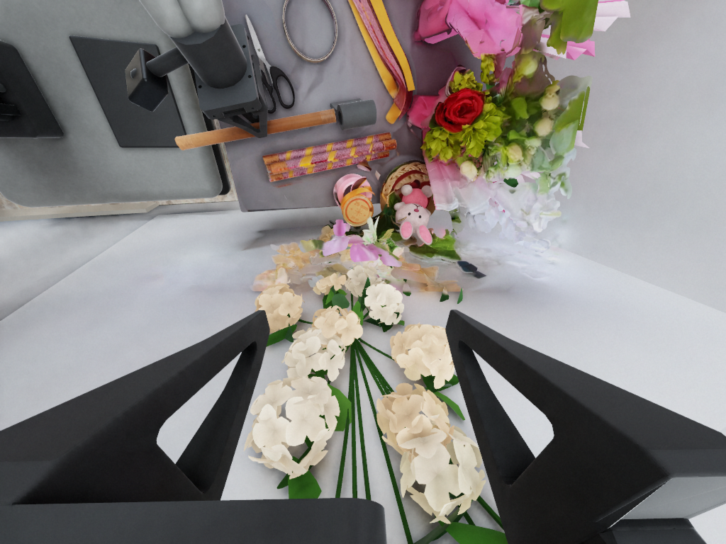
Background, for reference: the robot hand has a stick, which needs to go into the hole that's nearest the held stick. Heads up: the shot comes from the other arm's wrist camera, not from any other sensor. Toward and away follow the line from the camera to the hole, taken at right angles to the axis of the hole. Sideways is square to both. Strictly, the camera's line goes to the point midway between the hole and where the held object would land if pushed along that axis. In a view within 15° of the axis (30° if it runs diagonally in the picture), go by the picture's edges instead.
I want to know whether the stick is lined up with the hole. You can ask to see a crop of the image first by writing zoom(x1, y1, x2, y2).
zoom(270, 60, 370, 160)
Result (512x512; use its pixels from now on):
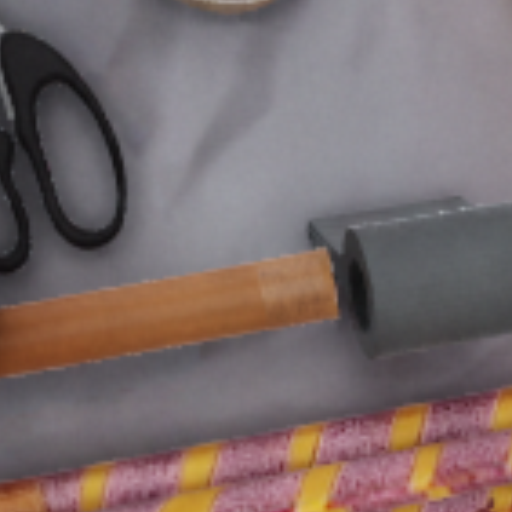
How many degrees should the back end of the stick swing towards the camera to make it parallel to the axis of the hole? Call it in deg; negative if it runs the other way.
+8.9
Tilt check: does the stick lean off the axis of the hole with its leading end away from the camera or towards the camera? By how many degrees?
Towards, 8.9°
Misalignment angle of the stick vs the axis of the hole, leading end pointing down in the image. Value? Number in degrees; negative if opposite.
-0.5
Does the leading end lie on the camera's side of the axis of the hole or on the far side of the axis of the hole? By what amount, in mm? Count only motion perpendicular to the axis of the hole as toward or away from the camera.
Can't tell exactly from this view: somewhere between 9.0 mm to the camera's side and 11.0 mm to the far side. A closer look or another angle would help.
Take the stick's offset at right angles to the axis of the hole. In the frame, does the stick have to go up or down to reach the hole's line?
It has to go down in the frame.
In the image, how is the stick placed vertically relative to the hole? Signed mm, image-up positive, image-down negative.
+4.3 mm
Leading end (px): (333, 283)
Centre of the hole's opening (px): (359, 295)
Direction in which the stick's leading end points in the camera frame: [0.98, -0.22, 0.05]
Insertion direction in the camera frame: [0.94, -0.29, 0.18]
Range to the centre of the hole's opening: 45.1 cm
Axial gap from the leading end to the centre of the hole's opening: 8.7 mm
